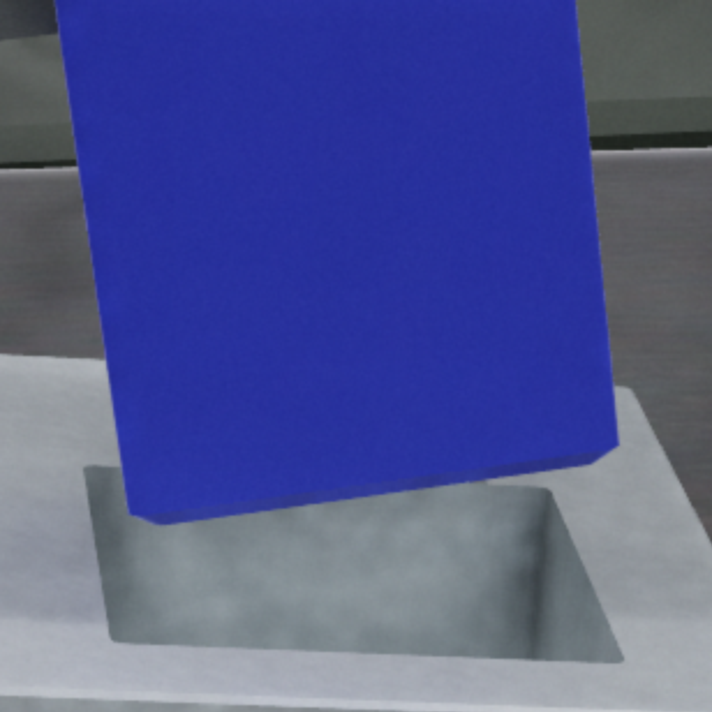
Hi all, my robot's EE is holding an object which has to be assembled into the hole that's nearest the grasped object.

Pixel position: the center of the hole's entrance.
[343, 560]
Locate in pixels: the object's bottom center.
[354, 420]
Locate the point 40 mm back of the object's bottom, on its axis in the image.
[305, 20]
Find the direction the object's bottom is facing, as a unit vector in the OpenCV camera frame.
[0.10, 0.92, 0.37]
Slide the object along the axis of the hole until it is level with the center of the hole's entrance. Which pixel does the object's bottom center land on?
[341, 551]
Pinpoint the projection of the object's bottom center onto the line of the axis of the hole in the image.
[355, 429]
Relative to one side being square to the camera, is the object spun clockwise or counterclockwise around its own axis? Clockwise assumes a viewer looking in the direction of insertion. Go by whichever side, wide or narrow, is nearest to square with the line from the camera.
Counterclockwise
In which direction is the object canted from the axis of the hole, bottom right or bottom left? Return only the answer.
Right
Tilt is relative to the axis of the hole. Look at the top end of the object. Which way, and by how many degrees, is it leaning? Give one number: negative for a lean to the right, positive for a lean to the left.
+11.6°
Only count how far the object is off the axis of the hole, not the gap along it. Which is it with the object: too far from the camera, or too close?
Too far from the camera, 2.5 mm.
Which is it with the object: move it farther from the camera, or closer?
Move it closer to the camera, 2.5 mm.
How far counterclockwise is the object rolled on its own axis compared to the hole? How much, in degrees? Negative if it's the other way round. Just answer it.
-0.6
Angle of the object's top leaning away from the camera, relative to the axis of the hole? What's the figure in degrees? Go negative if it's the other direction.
-1.6
